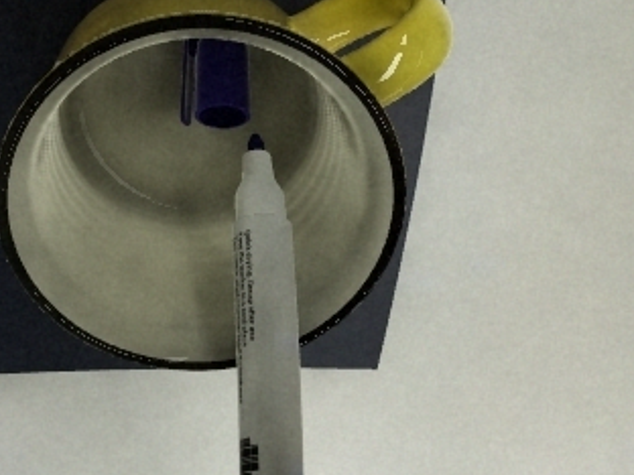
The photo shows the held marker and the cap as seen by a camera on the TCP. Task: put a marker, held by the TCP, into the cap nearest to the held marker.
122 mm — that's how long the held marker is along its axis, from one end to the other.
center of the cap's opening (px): (222, 116)
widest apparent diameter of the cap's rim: 47 px
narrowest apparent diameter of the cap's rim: 21 px
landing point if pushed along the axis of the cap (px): (254, 101)
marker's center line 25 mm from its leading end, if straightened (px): (255, 220)
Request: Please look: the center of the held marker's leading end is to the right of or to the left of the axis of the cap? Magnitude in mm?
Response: right, 8.8 mm
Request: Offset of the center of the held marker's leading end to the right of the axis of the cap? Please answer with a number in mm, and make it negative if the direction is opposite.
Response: +8.8
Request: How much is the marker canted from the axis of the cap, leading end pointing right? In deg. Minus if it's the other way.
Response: -3
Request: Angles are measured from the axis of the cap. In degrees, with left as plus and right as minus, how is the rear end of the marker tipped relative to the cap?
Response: -3°
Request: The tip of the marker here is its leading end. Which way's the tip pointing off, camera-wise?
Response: Away from the camera.
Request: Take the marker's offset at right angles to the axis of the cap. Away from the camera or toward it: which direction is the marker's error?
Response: Toward the camera.
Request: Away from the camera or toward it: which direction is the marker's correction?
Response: Away from the camera.
